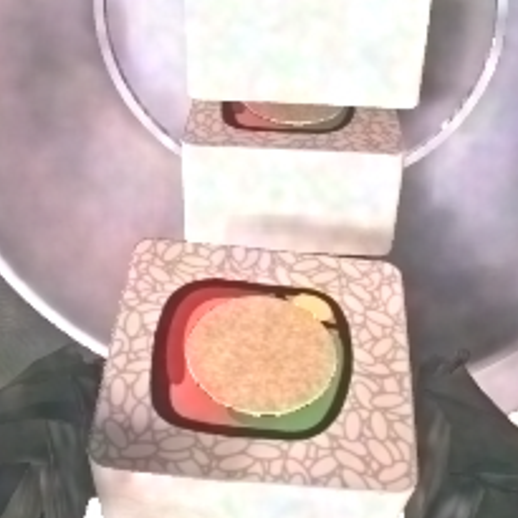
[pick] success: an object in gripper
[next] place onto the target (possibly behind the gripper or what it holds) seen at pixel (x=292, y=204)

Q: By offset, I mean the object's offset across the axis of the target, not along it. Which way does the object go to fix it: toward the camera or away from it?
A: Away from the camera, 8.8 mm.

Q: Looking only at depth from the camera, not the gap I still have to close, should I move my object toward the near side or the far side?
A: Toward the far side.

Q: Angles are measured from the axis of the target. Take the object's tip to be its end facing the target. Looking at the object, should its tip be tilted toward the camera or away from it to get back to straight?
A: away

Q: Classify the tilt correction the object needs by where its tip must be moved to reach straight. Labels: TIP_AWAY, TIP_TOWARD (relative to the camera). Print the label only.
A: TIP_AWAY

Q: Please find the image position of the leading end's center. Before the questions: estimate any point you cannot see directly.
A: x=272, y=179

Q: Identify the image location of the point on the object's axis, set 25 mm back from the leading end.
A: x=262, y=298

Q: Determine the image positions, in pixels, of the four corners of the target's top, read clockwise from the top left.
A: x=185, y=145, x=404, y=153, x=390, y=257, x=191, y=250

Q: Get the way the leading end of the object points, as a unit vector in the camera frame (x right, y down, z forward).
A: [0.07, -0.67, 0.74]

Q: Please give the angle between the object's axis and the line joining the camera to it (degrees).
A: 39°

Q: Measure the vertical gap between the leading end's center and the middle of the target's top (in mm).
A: 6.4 mm

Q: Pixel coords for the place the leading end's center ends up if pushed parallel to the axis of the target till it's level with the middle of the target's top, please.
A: x=273, y=158
